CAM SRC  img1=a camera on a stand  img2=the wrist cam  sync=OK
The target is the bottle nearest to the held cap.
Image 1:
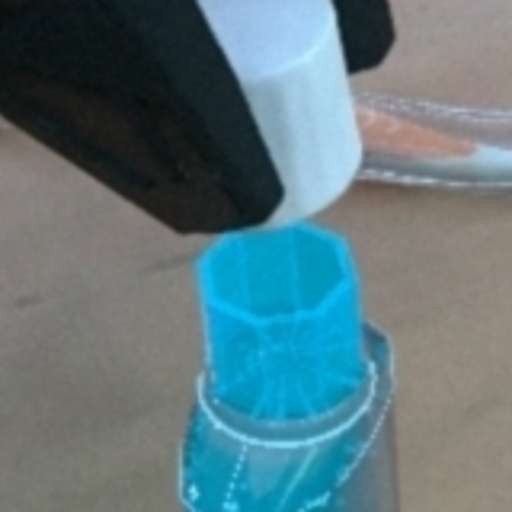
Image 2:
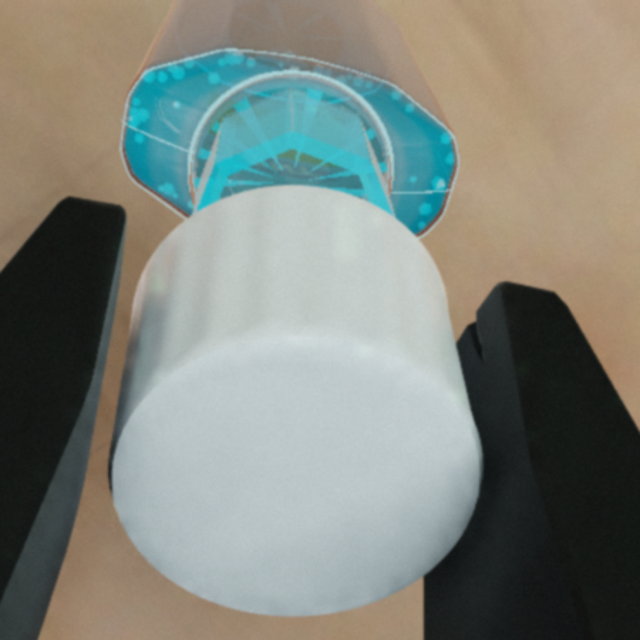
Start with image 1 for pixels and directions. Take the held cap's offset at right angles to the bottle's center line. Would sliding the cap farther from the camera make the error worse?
Yes
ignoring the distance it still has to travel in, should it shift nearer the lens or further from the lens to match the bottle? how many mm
nearer the lens, 0.9 mm
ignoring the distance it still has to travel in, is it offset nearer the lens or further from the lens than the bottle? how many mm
further from the lens, 0.9 mm
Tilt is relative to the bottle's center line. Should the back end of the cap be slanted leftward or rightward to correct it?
It should be slanted rightward.
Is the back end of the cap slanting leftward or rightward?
It slants leftward.
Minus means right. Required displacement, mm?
-1.5 mm
